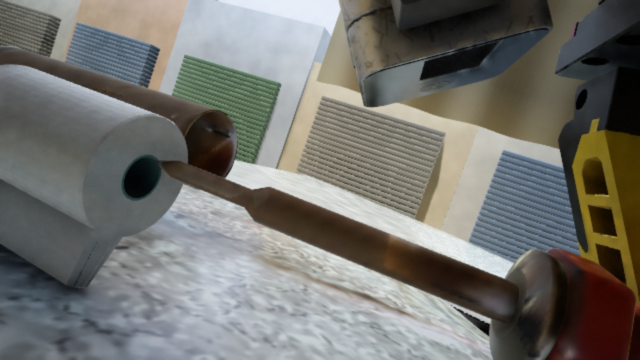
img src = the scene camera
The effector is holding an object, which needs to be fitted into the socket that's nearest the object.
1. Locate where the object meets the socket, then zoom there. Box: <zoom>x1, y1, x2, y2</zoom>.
<zoom>90, 60, 280, 250</zoom>
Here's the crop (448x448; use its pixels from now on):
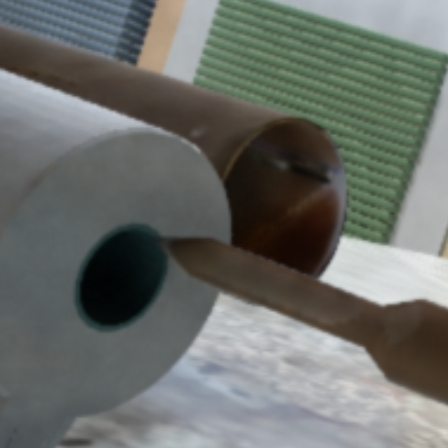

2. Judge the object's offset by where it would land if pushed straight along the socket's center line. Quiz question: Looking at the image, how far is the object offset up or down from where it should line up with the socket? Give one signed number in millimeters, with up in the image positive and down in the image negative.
+5.3 mm

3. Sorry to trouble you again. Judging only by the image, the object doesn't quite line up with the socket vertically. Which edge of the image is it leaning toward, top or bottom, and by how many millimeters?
Top, 5.3 mm

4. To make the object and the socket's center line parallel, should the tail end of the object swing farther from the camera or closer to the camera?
closer
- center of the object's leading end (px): [148, 236]
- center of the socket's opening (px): [123, 277]
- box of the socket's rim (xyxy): [80, 229, 163, 325]
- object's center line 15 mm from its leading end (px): [266, 284]
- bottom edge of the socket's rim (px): [99, 325]
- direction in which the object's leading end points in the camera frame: [-0.92, -0.35, 0.15]
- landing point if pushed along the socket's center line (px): [139, 232]
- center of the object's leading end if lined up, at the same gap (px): [132, 281]
